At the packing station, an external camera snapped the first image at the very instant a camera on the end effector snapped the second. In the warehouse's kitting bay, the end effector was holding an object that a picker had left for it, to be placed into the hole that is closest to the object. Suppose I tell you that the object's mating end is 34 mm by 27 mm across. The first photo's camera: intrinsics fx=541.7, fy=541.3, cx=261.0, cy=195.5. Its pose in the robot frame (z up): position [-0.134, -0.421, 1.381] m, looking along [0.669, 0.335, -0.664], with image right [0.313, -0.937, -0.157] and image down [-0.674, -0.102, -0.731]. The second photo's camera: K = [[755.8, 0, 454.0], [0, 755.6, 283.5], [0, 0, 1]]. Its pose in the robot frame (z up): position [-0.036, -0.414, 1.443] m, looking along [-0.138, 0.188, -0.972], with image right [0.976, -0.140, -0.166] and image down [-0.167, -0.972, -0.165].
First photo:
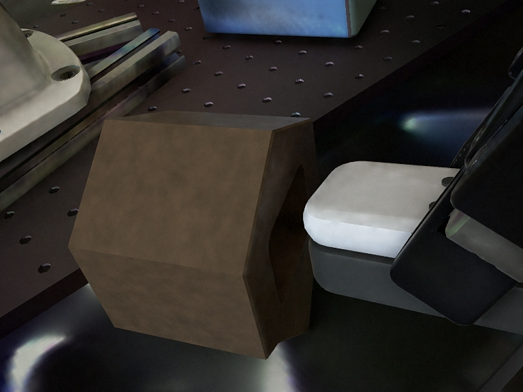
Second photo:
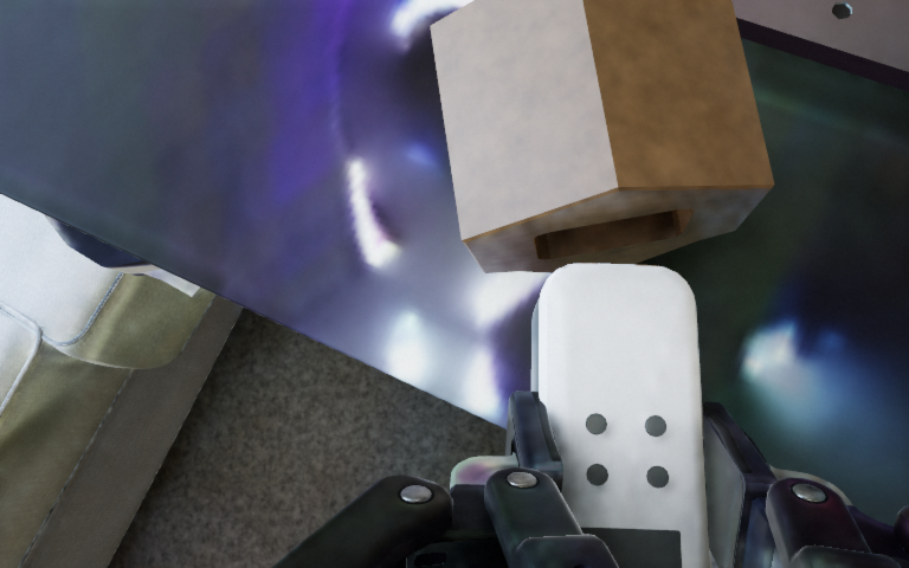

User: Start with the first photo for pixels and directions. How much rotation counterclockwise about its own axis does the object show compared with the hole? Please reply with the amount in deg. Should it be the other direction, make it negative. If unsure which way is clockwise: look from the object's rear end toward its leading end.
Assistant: -9

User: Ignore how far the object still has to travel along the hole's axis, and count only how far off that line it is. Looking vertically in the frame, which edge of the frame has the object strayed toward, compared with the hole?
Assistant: The top edge

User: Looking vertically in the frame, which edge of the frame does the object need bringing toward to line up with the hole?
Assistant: The bottom edge

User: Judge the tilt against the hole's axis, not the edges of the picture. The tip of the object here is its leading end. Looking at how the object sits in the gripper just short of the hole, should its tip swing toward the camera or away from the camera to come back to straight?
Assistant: Its tip should swing 11° toward the camera.

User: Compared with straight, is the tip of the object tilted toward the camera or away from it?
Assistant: The tip is tilted 11° away from the camera.

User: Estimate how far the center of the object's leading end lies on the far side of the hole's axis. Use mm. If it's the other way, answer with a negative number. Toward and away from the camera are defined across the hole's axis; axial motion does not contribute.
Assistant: -9.5
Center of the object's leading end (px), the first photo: (322, 220)
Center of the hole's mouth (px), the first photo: (291, 232)
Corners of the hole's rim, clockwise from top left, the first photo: (302, 158), (311, 224), (281, 308), (266, 242)
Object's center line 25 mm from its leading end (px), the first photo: (405, 233)
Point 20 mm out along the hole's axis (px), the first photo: (353, 240)
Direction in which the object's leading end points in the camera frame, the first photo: [-0.85, -0.11, 0.51]
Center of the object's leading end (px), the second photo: (608, 276)
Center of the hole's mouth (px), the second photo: (610, 236)
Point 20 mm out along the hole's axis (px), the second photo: (625, 314)
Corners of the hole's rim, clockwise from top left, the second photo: (531, 235), (697, 206), (679, 236), (538, 261)
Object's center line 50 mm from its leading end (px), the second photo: (614, 498)
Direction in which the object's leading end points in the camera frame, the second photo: [0.03, -0.96, 0.29]
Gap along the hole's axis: 11.8 mm
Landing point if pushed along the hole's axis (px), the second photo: (599, 228)
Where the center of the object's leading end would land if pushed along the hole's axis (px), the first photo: (284, 216)

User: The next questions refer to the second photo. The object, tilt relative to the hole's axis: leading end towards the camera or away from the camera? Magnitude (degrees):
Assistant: Away, 8 deg
